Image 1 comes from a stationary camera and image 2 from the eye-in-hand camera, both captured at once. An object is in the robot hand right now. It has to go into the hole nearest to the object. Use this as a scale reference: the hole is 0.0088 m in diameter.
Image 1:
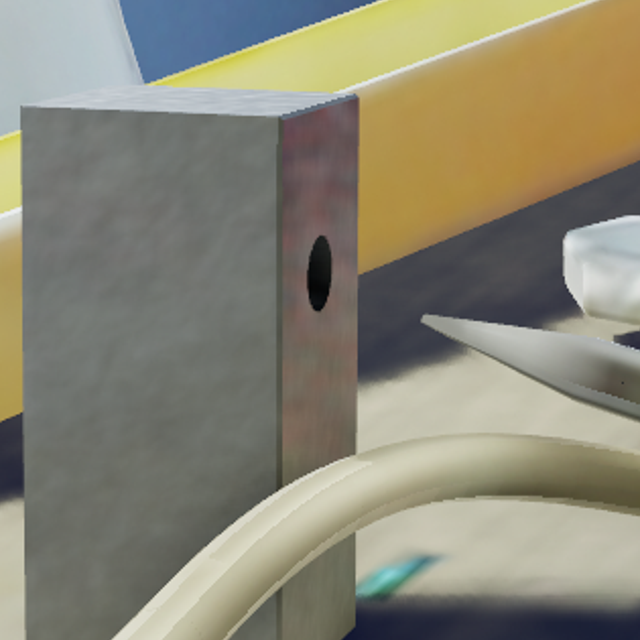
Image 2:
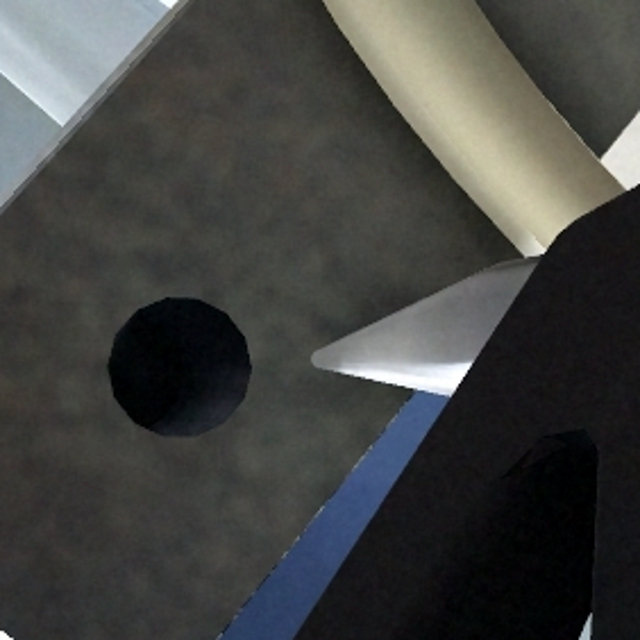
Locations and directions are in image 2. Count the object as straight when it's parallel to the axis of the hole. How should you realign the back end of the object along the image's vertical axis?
Tilt it down

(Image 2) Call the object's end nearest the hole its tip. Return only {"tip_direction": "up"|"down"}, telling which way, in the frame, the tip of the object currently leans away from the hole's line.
{"tip_direction": "down"}

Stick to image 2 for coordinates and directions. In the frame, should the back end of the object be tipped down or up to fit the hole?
down

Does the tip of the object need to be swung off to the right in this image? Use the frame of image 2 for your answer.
Yes.

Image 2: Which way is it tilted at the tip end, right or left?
left

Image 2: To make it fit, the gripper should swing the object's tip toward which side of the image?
Right

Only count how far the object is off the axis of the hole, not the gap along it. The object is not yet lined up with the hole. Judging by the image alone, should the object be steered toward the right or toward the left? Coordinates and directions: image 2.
Toward the left

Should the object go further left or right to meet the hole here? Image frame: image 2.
left

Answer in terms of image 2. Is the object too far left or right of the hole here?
right
